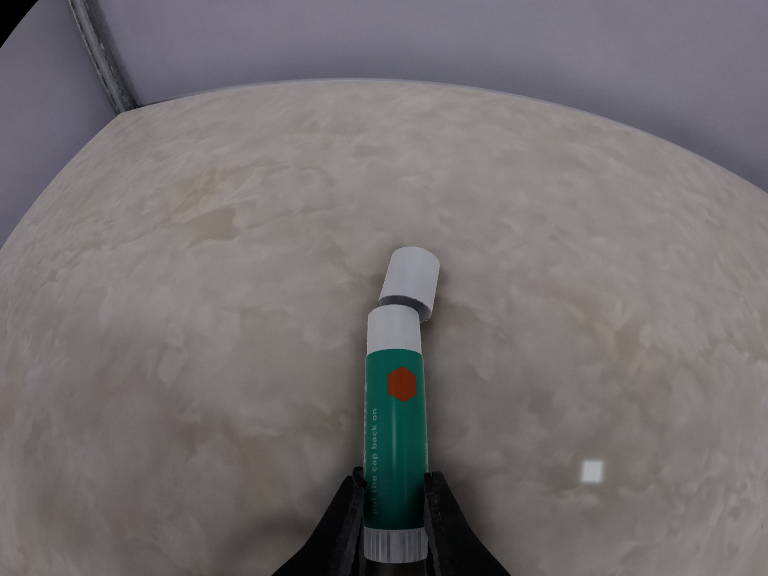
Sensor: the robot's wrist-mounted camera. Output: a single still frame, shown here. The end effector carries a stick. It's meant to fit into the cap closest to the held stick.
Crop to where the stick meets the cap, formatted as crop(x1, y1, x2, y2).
crop(190, 230, 500, 540)
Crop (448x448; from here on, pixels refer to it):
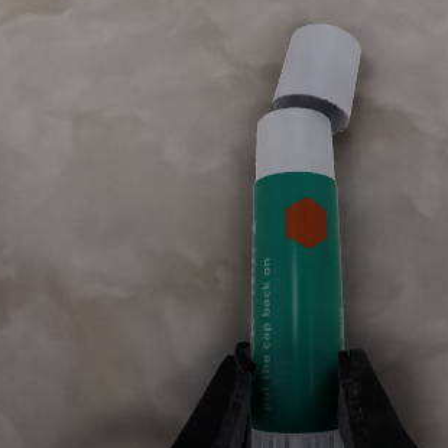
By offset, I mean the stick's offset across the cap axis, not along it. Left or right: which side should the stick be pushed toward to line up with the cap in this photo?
right
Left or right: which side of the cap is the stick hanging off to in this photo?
left
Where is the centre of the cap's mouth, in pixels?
(309, 115)
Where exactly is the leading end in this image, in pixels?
(294, 125)
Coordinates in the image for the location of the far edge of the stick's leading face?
(290, 141)
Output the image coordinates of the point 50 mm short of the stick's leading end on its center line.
(297, 338)
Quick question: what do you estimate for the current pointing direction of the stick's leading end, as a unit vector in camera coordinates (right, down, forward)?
[0.00, -0.84, 0.54]
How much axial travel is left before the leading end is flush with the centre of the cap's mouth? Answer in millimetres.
3.3 mm
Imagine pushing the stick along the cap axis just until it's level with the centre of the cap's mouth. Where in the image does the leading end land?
(297, 113)
